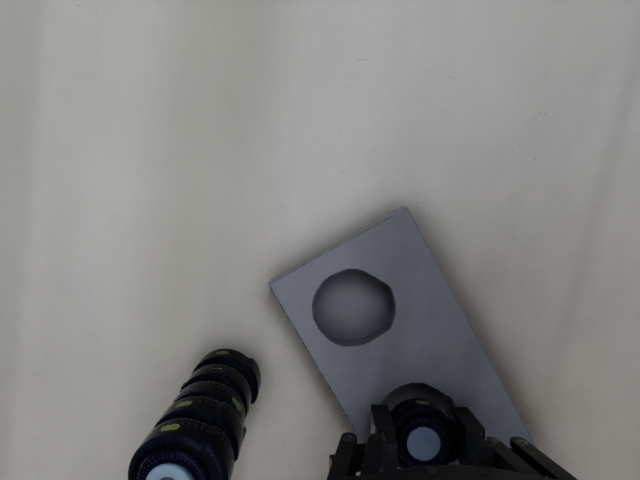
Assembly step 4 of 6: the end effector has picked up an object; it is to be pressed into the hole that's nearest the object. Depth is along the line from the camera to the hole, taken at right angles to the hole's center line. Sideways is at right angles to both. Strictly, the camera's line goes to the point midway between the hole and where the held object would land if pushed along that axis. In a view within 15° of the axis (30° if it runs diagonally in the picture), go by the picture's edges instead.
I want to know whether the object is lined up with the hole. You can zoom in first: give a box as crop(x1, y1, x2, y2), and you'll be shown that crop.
crop(330, 300, 510, 480)
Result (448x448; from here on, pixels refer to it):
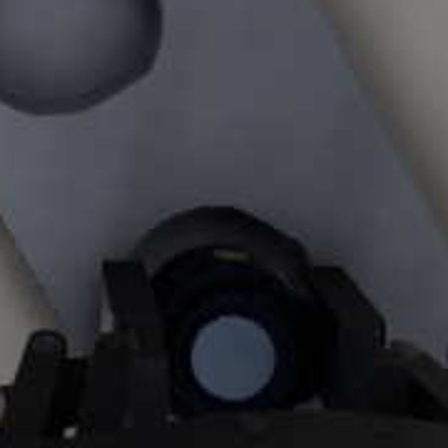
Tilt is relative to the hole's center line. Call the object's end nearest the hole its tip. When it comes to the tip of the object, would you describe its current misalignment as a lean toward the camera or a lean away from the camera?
Away
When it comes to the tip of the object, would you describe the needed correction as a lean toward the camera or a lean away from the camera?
Toward
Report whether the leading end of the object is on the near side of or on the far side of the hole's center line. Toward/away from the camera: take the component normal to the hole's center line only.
Far side
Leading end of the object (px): (222, 325)
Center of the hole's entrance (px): (217, 297)
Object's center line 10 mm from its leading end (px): (235, 352)
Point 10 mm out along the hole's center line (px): (230, 330)
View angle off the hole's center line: 32.8°
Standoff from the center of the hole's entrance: 3.3 mm
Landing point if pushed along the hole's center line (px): (218, 314)
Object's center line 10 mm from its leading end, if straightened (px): (235, 360)
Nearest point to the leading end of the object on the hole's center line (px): (221, 307)
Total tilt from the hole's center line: 7.9°
